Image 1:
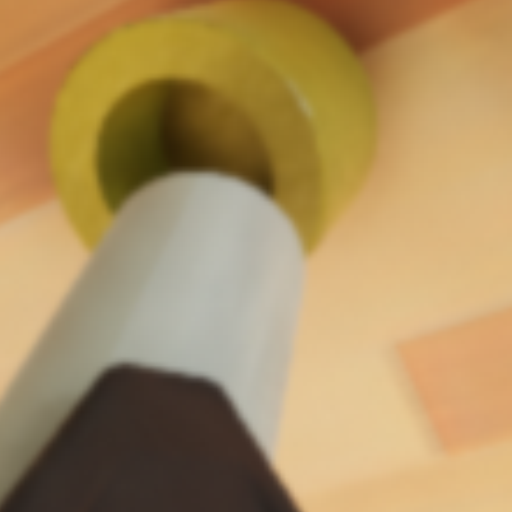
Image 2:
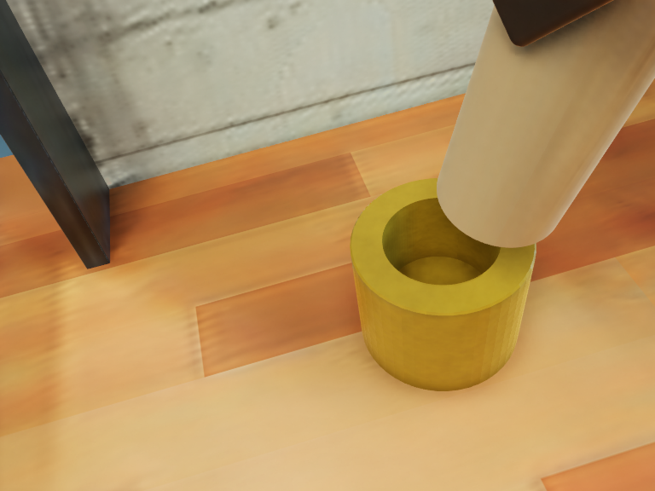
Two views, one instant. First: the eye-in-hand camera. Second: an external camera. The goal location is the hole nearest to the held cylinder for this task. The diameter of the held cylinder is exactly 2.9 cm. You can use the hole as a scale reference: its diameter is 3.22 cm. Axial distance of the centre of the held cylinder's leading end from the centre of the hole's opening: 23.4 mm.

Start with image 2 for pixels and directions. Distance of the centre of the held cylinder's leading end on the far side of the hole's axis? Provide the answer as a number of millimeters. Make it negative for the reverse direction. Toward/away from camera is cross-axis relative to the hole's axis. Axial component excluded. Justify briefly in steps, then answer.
Image 2: leading end at [498, 196], hole at [440, 238]
Image 1: leading end at [206, 265], hole at [182, 175]
Let g be the gap along the axis, d the offset away from image 2's camera, and s the offset to the right in image 2
s ≈ 13.3 mm
In image 2 it looks 10.2 mm out along the axis: 0.67 g + 0.74 d - 0.05 s = 10.2
In image 1 it looks 4.3 mm out along the axis: 0.47 g - 0.49 d - 0.74 s = 4.3
Solving: g = 23.4 mm, d = -6.5 mm
Answer: -6.5
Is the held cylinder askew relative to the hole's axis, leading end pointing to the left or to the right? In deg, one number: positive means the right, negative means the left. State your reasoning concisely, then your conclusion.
Leading end at [498, 196]
30 mm back along its center line: [544, 99]
If it were straight, that would be at [512, 85]
The difference has a component of 32.4 px to the right
At about 5.45 px/mm, that's 32.4 / 5.45 = 5.9 mm
Its rear end leans asin(5.9 / 30) = 11° that way, so its leading end points to the left
Answer: -11
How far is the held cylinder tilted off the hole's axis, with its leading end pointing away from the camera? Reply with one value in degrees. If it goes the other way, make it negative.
6
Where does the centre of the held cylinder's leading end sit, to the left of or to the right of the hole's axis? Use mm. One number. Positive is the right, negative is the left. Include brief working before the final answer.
Leading end at [498, 196], hole at [440, 238]
Gap along the axis ≈ 23.4 mm
Pushed straight in, it lands at [489, 260]
Its miss has a component of 50.6 px to the right
Scale that way ≈ 3.81 px/mm
Offset = 50.6 / 3.81 = 13.3 mm
Answer: 13.3
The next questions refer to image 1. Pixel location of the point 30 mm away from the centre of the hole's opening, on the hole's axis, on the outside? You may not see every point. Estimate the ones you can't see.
[97, 229]
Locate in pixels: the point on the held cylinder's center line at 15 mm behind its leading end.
[186, 316]
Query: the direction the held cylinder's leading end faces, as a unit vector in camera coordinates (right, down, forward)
[0.06, -0.53, 0.85]
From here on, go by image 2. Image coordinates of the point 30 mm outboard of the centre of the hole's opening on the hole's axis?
[443, 154]
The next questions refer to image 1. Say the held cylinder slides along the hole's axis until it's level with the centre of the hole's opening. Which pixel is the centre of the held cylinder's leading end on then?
[257, 218]
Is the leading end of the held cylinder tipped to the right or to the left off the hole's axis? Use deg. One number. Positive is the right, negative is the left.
-11
